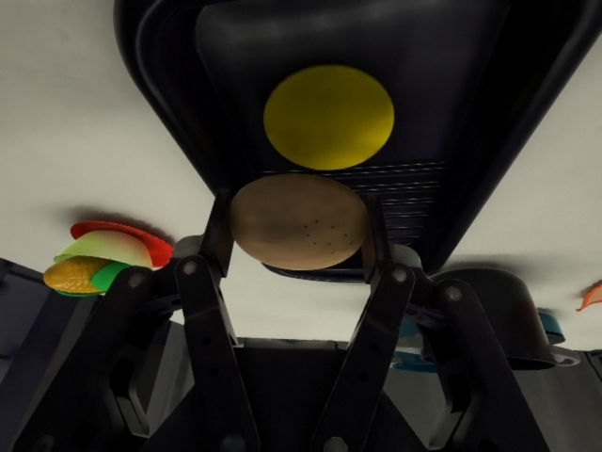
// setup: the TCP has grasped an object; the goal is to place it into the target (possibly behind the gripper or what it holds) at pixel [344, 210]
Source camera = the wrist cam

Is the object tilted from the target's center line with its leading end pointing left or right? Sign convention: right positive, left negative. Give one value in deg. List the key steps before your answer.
Leading end at (298, 215)
20 mm back along its center line: (296, 251)
If it were straight, that would be at (295, 250)
The difference has a component of 1.2 px right
At about 2.11 px/mm, that's 1.2 / 2.11 = 0.6 mm
Its rear end leans asin(0.6 / 20) = 2° that way, so its leading end points left
Answer: -2

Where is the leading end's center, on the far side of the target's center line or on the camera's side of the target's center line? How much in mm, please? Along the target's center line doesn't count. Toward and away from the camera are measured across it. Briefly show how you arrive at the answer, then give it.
Leading end at (298, 215), target at (344, 210)
Gap along the axis ≈ 16.3 mm
Pushed straight in, it lands at (301, 189)
Its miss has a component of 19.5 px towards the camera
Scale that way ≈ 1.05 px/mm
Offset = 19.5 / 1.05 = 18.6 mm
Answer: Camera's side, 18.6 mm

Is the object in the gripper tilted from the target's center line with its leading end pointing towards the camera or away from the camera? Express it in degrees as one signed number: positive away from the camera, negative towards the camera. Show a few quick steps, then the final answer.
If it were straight, the object would be seen about 57° from end-on
It's seen about 58° from end-on
Its rear end leans 58 - 57 = 1° away from the camera, so its leading end points towards the camera
Answer: -1

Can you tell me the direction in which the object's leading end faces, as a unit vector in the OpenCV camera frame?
[0.05, -0.87, 0.49]

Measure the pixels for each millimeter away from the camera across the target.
1.0

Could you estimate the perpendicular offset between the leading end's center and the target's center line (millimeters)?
30.8 mm
